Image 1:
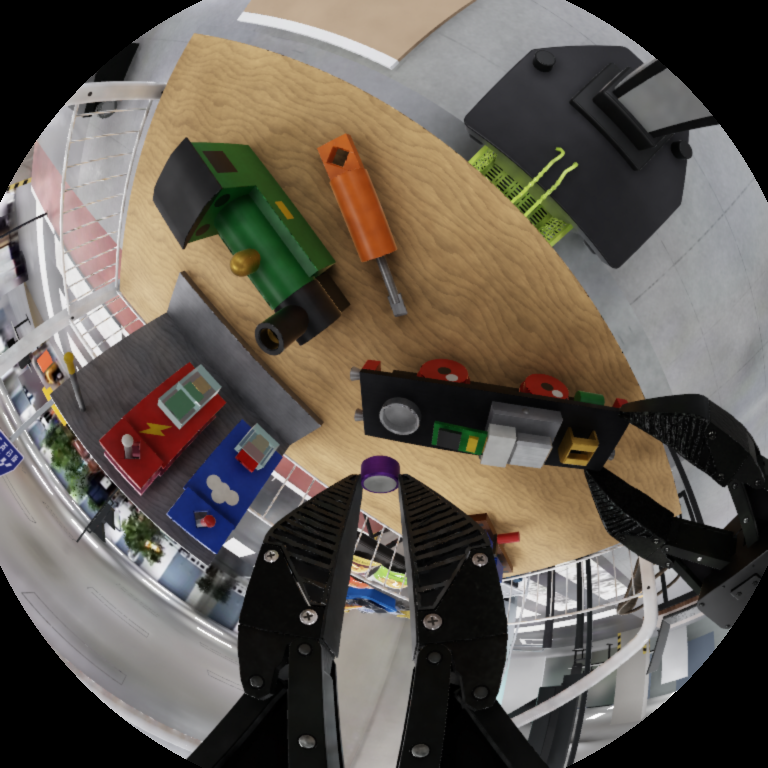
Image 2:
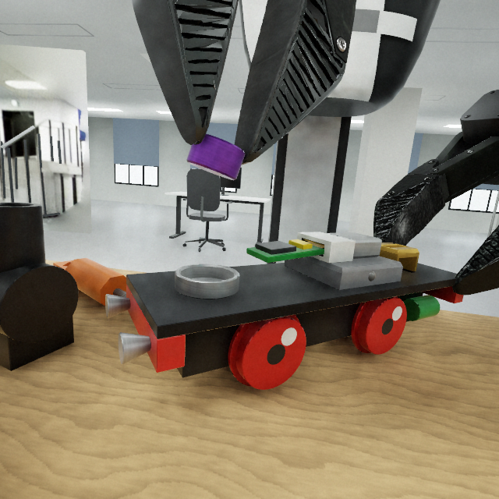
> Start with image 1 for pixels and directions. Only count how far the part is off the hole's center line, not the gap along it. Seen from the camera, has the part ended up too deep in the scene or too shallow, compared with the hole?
Too shallow
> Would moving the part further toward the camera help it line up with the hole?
No
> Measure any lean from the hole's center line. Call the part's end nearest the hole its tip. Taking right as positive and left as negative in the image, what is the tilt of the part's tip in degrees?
-17°
